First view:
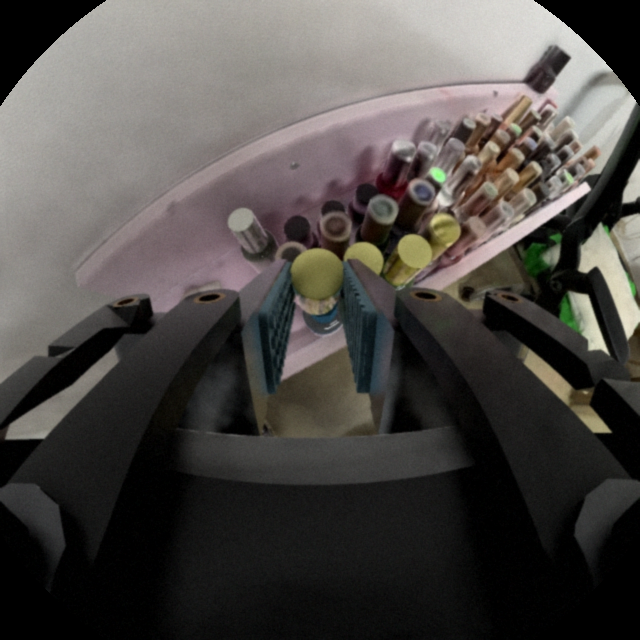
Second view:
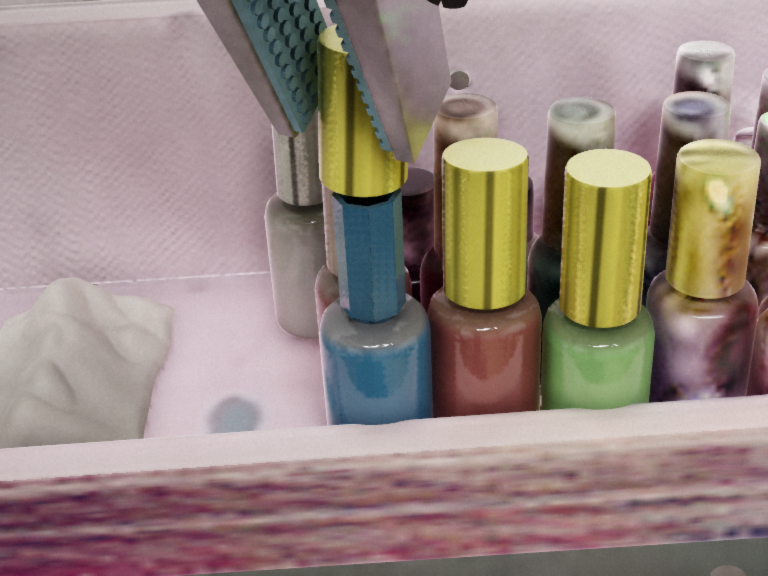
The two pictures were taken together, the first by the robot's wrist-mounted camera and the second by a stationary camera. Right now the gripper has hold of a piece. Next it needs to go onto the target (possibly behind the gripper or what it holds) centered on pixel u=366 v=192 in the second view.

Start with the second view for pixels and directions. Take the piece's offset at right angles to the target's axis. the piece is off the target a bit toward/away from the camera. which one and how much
away, 4.1 mm
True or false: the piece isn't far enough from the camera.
False
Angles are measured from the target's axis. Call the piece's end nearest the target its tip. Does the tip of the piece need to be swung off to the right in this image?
Yes.
